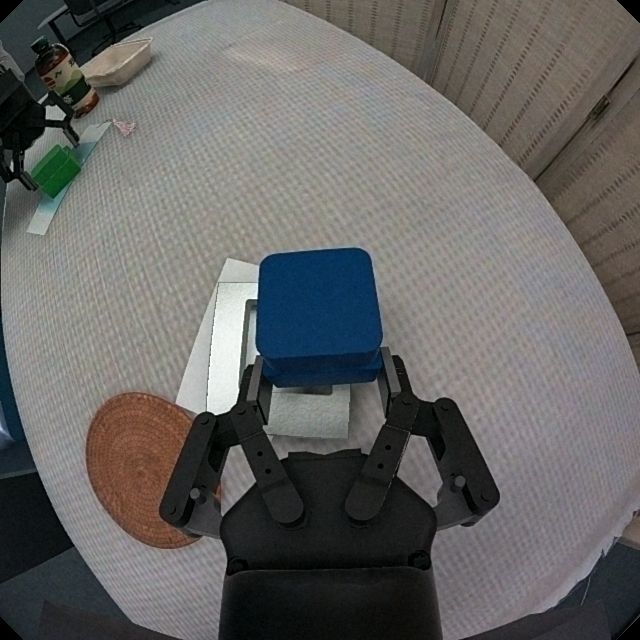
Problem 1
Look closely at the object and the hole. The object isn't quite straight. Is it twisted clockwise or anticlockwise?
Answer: anticlockwise
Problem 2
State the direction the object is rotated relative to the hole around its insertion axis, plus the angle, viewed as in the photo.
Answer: counterclockwise, 6°
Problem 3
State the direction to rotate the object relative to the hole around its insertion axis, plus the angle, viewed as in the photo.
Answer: clockwise, 6°
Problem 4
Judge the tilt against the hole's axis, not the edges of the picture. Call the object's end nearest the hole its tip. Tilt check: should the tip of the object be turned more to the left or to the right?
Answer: left
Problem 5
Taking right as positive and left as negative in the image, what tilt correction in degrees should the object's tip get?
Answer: -2°
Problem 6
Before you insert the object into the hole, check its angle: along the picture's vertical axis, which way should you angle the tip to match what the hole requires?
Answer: Up
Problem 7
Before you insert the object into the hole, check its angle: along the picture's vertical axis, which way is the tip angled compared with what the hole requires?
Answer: Down
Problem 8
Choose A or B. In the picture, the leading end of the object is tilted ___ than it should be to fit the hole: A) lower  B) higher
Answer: A
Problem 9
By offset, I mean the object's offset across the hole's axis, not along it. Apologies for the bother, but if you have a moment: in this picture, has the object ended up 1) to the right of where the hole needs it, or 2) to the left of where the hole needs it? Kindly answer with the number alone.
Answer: 1
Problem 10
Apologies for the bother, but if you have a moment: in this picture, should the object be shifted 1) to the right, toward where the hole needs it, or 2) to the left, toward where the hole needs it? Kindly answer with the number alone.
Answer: 2
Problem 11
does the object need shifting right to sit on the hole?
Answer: no
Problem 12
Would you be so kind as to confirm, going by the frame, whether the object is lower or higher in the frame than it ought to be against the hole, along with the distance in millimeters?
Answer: Higher, 3.1 mm
